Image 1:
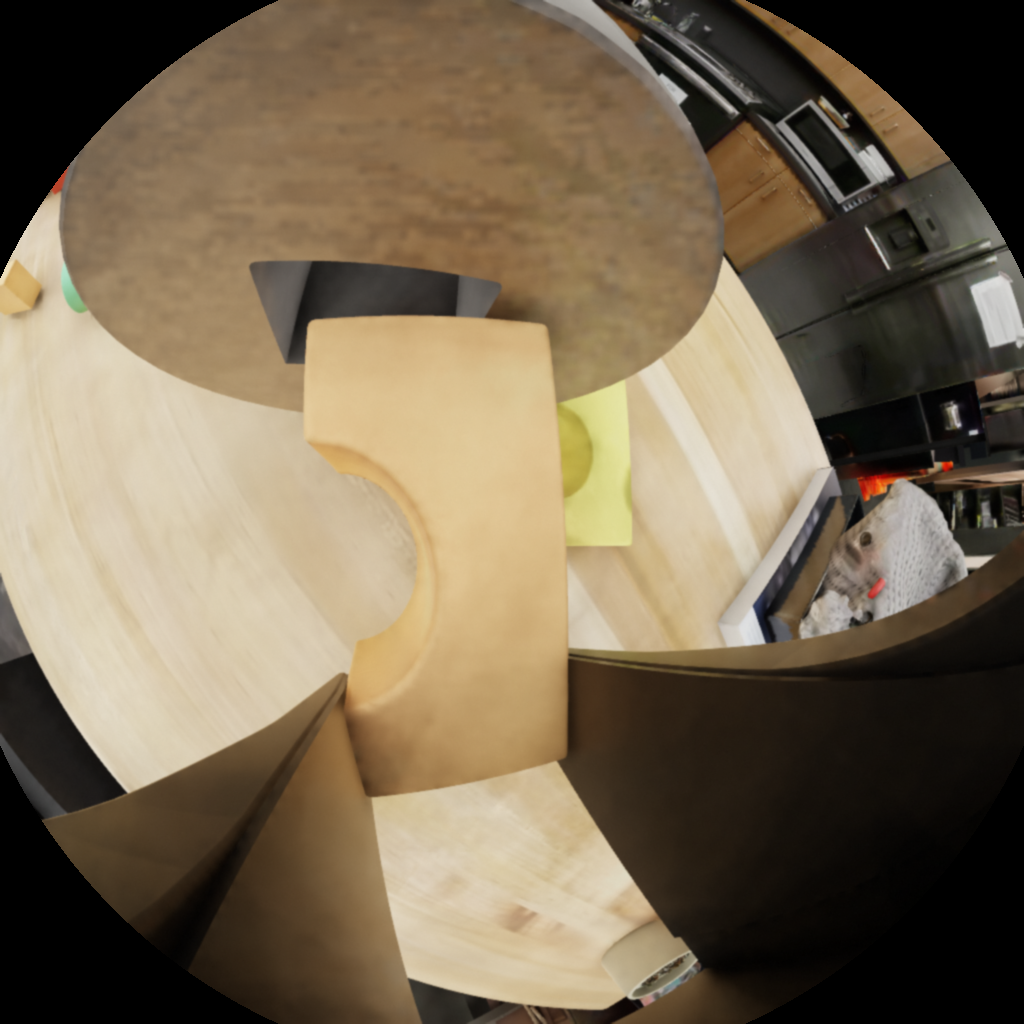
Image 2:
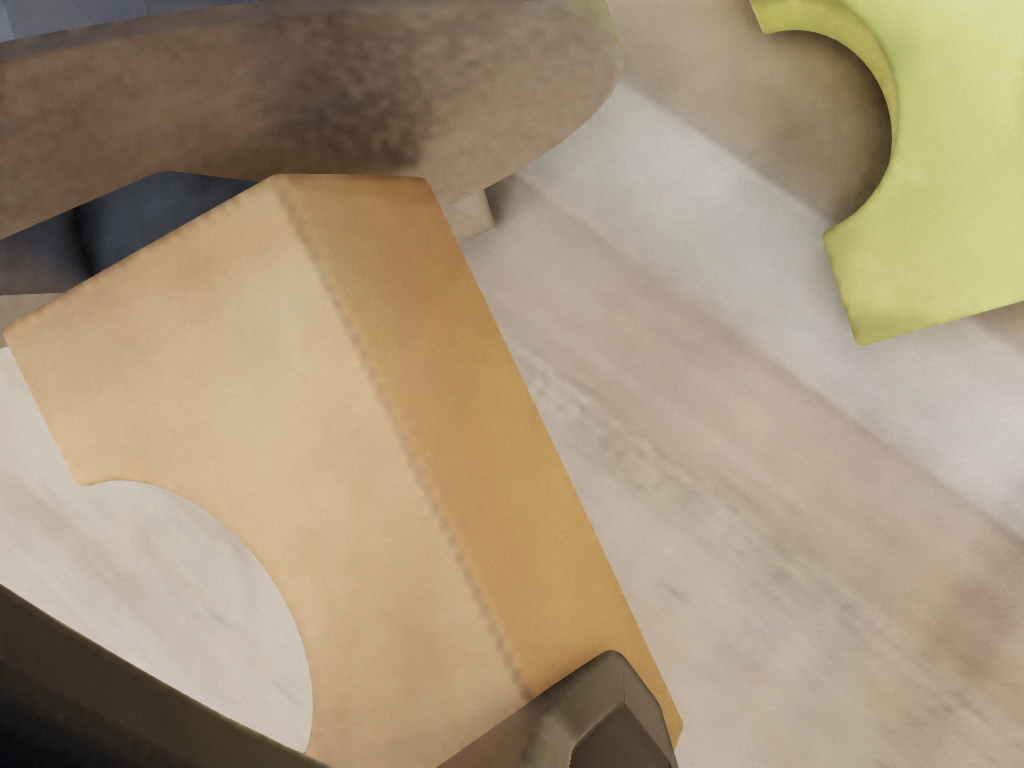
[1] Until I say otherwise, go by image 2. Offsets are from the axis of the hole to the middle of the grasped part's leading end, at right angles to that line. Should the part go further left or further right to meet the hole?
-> left
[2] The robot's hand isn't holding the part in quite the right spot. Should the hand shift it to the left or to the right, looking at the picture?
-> It should shift it to the left.
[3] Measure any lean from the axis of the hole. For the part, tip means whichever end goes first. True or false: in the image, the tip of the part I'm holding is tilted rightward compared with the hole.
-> False
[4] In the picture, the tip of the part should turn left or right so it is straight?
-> right
